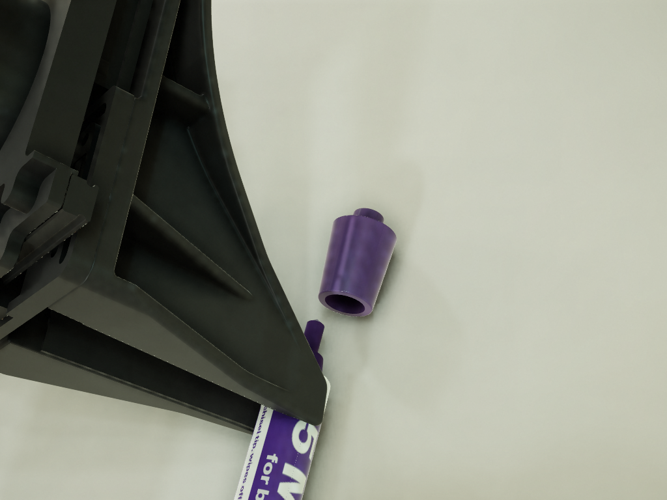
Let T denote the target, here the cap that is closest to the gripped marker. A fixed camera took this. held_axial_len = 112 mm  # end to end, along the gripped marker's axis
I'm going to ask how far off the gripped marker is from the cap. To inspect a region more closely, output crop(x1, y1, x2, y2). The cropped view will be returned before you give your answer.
crop(250, 250, 390, 390)
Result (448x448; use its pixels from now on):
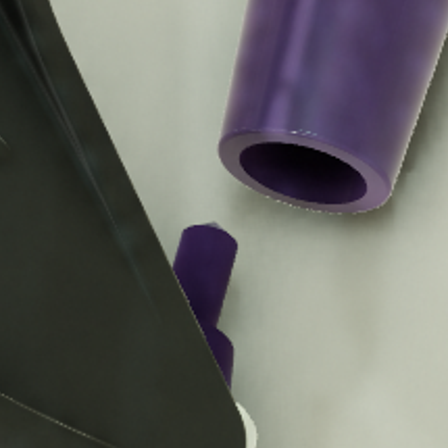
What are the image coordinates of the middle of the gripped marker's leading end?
(214, 221)
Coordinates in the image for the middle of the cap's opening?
(303, 173)
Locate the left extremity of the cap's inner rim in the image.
(239, 155)
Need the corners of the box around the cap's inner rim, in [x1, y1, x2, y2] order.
[239, 141, 367, 204]
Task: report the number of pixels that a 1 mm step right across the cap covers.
11.8
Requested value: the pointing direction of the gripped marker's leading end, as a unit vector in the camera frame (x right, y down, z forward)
[0.22, -0.80, 0.55]
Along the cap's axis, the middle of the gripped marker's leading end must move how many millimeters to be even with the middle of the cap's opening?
4.5 mm
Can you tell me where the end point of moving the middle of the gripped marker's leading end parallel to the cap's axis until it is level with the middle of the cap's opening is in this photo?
(228, 175)
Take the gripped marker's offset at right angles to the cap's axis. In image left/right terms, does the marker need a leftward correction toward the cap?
No
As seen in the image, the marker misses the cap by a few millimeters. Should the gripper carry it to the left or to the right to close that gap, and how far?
To the right, 6.1 mm
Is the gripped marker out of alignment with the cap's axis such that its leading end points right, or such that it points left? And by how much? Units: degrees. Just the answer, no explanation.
0°
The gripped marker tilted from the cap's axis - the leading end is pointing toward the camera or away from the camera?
away
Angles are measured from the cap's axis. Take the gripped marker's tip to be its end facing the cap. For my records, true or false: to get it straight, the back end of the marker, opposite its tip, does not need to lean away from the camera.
False
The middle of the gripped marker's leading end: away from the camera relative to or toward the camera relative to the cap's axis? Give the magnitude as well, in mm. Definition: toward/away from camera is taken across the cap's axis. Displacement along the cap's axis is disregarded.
away, 4.7 mm
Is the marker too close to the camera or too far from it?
Too far
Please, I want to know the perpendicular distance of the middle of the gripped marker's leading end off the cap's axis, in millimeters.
7.7 mm
